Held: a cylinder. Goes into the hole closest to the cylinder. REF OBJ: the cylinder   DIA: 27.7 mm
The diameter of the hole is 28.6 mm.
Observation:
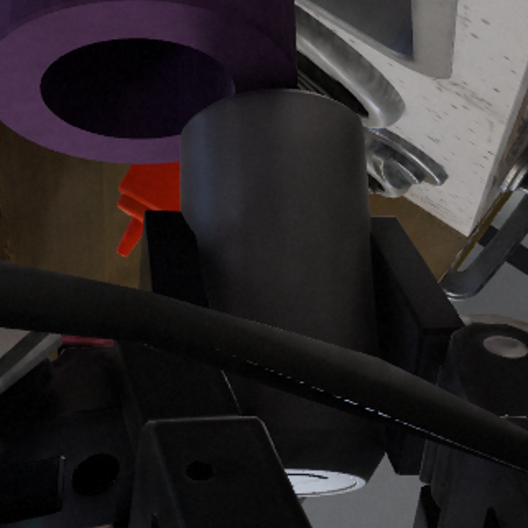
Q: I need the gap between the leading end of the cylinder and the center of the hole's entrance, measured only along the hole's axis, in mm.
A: 1 mm
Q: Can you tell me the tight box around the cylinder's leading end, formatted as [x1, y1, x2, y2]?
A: [182, 82, 360, 166]
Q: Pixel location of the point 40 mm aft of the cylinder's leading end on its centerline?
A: (280, 381)
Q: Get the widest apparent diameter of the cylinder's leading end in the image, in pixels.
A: 179 px
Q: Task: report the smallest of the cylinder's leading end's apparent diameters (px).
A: 83 px
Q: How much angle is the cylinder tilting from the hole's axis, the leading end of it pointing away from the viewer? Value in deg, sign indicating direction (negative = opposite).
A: -1
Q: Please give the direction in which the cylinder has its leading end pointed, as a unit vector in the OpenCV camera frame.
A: [0.02, -0.94, 0.35]
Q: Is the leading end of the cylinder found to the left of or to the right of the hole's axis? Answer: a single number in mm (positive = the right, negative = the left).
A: 20
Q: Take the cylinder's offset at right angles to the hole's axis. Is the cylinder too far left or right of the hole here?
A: right
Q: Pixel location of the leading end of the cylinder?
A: (270, 127)
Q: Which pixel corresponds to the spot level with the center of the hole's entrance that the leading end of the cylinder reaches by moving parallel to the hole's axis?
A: (270, 119)
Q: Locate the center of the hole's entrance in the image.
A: (137, 92)
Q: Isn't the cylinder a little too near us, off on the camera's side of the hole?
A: No
